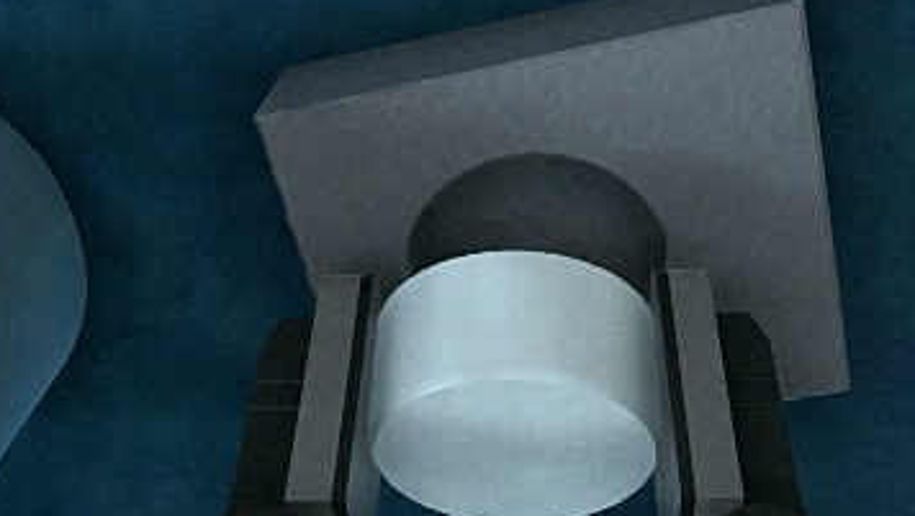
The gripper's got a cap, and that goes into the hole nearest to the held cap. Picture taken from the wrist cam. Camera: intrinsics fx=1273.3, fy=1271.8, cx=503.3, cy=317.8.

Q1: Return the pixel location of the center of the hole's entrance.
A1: [537, 280]
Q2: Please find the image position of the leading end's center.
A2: [516, 340]
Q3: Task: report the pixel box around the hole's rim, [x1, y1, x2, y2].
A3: [402, 153, 672, 396]
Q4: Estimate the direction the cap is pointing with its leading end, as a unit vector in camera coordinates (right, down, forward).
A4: [0.02, -0.80, 0.60]
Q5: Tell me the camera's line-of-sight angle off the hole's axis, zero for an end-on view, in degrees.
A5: 26
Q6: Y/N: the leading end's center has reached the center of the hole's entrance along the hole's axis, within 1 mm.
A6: No
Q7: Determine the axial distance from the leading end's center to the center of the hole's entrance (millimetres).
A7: 19.1
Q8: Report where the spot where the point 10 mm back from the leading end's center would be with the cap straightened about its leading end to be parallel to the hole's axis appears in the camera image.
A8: [514, 379]
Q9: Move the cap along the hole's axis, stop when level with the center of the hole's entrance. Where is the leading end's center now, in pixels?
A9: [520, 276]
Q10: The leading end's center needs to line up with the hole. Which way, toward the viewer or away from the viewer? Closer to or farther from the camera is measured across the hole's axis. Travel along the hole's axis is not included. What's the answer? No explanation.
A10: Away
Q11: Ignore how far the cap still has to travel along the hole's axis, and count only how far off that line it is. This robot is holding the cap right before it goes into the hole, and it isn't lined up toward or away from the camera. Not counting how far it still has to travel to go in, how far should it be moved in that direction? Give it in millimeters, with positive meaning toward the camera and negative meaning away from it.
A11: -0.6 mm
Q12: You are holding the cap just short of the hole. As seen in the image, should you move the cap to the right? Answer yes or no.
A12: Yes
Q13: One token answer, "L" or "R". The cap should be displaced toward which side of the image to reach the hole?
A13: R
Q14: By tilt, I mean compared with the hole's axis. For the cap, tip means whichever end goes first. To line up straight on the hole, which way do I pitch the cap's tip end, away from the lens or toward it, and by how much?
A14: Away from the lens, 26°
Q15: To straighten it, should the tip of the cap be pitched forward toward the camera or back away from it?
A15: The tip should be pitched back away from the camera.
